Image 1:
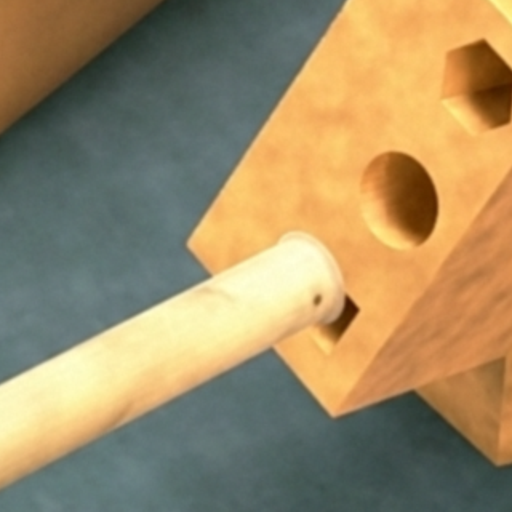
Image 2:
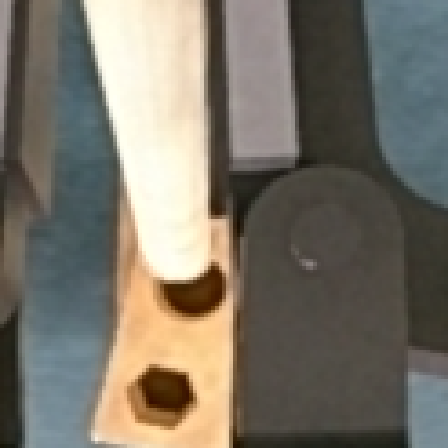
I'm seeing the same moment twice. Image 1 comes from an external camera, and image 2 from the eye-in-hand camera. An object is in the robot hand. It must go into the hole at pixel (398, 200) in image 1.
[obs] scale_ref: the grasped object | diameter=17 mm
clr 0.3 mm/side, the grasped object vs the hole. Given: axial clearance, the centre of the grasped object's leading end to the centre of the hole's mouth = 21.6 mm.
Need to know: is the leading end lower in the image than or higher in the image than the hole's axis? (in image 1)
Lower

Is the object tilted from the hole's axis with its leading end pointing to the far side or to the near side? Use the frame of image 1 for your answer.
Near side

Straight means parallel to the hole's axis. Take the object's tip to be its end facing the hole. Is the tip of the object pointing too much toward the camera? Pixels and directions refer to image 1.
Yes

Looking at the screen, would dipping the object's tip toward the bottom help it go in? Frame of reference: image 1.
Yes

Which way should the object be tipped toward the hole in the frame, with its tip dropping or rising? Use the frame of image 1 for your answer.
dropping

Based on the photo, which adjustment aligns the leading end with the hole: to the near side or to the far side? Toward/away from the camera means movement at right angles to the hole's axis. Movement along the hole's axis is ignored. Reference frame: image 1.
Near side
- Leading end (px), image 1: (309, 277)
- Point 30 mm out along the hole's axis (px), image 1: (290, 231)
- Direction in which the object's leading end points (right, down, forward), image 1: [0.70, -0.33, 0.64]
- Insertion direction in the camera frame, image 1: [0.62, -0.16, 0.77]
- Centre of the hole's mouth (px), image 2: (189, 287)
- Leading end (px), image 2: (177, 245)
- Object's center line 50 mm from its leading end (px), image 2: (169, 184)
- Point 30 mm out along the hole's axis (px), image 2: (183, 290)
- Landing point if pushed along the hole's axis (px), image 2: (181, 246)
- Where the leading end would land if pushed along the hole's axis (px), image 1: (386, 254)
